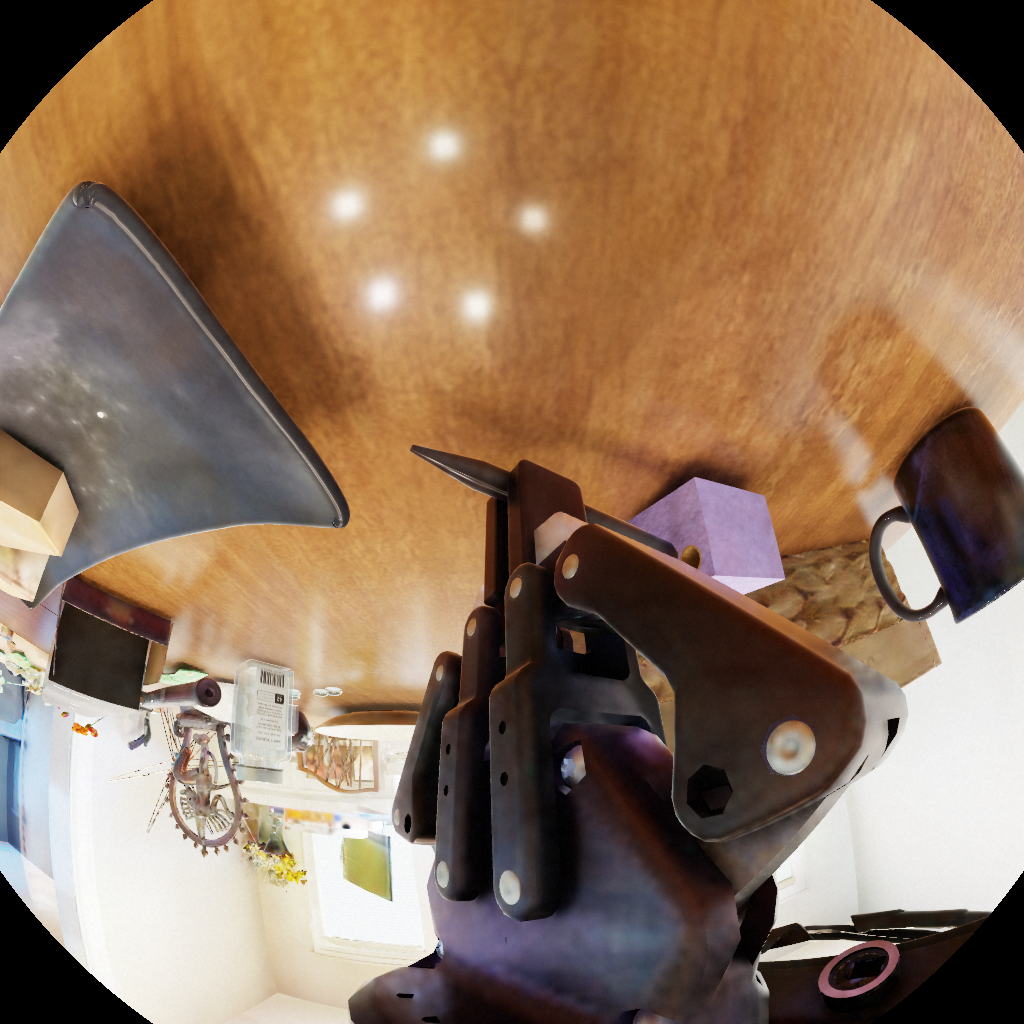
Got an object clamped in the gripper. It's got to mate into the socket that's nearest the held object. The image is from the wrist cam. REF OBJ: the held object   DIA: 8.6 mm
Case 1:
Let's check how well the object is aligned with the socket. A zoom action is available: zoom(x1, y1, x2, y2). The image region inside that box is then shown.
zoom(560, 490, 710, 640)
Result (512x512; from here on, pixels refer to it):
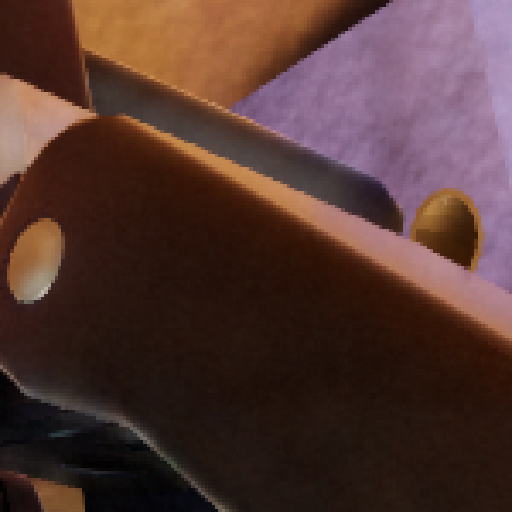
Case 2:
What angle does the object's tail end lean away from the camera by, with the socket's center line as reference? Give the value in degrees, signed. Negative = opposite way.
-3
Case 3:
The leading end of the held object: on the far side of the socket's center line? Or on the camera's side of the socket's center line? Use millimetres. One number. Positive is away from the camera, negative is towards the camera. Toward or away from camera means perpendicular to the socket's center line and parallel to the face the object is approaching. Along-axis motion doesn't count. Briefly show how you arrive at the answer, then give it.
Leading end at [386, 225], socket at [445, 240]
Gap along the axis ≈ 2.6 mm
Pushed straight in, it lands at [402, 227]
Its miss has a component of 43.8 px away from the camera
Scale that way ≈ 6.34 px/mm
Offset = 43.8 / 6.34 = 6.9 mm
=> 6.9
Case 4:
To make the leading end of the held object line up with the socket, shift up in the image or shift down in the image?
down
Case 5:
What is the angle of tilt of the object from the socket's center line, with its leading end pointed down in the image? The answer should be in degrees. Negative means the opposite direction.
12
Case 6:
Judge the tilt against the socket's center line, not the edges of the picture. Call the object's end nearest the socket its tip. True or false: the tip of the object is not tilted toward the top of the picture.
True
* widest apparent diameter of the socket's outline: 90 px
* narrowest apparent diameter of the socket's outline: 62 px
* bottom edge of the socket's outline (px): [440, 285]
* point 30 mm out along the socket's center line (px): [228, 220]
